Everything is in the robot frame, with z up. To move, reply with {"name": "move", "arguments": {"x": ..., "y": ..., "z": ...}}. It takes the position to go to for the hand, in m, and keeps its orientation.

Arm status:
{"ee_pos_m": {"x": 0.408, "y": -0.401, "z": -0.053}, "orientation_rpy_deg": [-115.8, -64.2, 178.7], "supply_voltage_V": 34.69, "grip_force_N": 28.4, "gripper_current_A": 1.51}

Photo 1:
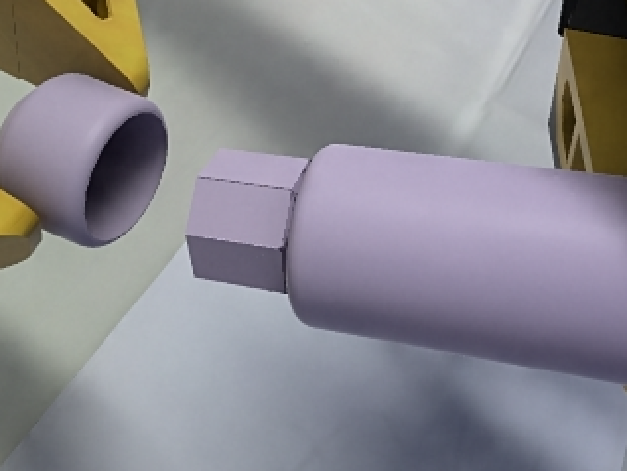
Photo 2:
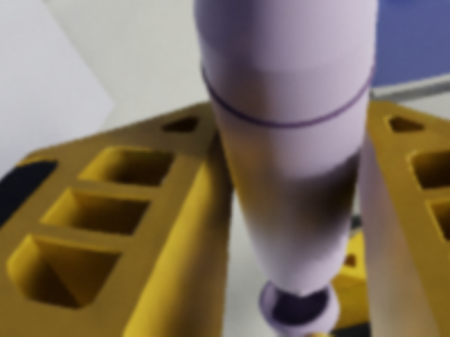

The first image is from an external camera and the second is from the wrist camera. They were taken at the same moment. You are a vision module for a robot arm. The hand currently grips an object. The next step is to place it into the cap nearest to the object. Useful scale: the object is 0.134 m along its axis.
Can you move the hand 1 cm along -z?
{"name": "move", "arguments": {"x": 0.408, "y": -0.401, "z": -0.063}}
